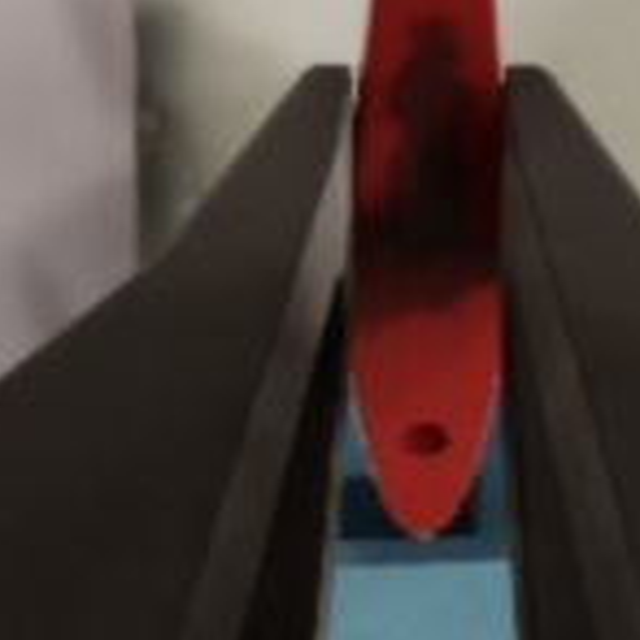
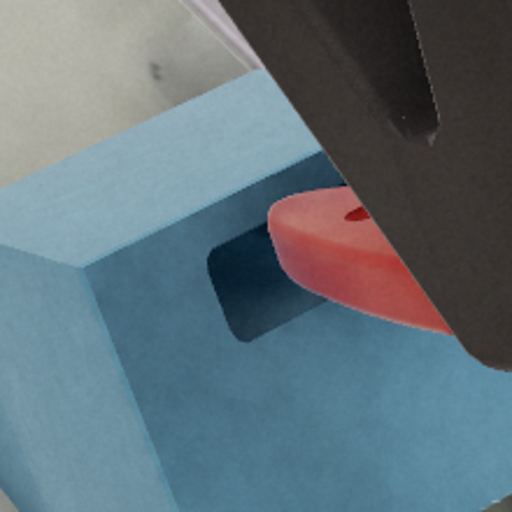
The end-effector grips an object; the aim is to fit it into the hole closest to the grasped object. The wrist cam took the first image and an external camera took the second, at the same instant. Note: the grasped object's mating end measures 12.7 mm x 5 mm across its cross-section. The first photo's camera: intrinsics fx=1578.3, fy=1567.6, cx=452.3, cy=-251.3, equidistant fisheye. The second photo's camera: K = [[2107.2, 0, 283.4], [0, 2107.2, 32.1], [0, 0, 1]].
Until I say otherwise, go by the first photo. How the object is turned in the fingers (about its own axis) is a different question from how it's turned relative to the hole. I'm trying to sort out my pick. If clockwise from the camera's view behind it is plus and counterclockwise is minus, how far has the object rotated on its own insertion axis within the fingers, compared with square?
-3°
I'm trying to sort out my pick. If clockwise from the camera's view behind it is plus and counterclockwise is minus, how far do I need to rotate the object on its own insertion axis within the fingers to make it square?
3°
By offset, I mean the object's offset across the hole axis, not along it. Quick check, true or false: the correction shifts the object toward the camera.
False
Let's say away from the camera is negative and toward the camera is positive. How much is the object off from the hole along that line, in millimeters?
+3 mm
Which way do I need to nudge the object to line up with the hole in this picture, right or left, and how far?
Left, 2 mm
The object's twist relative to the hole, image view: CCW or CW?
CW
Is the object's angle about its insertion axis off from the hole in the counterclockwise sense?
No.
